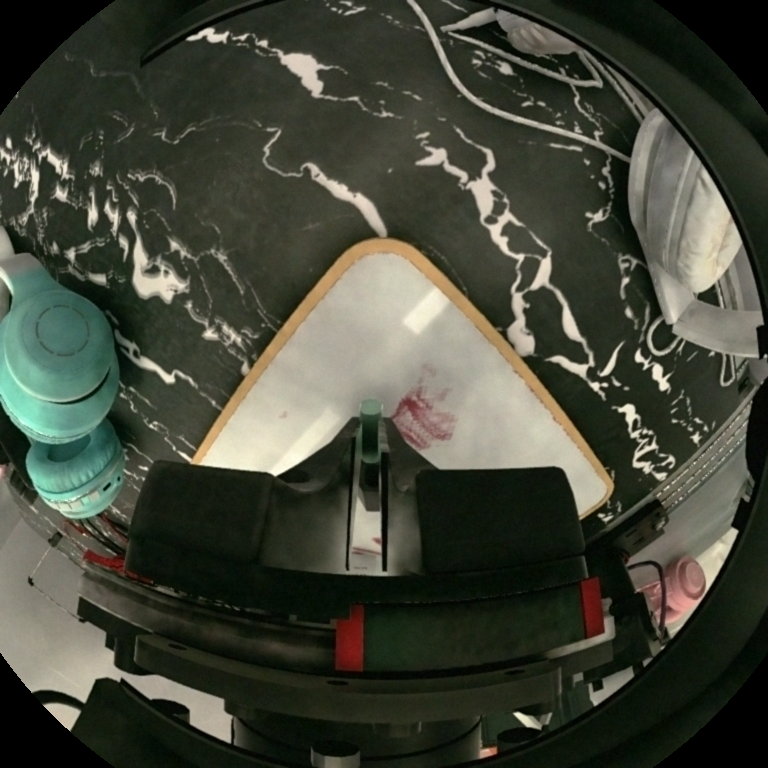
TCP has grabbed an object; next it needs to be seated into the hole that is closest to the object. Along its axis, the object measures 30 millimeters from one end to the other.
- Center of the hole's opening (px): (374, 475)
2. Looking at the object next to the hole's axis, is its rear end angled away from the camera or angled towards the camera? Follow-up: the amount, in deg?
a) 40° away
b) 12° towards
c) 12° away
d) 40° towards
c
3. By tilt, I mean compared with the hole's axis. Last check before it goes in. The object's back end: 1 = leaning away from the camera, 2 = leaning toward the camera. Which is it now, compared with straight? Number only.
1
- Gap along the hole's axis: 20.9 mm
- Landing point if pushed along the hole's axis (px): (373, 475)
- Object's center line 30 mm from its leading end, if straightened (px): (366, 416)
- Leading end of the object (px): (371, 454)
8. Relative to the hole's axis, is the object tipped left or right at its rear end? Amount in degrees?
Right, 5°
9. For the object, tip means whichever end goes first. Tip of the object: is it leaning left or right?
Left.
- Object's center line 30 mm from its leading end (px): (371, 405)
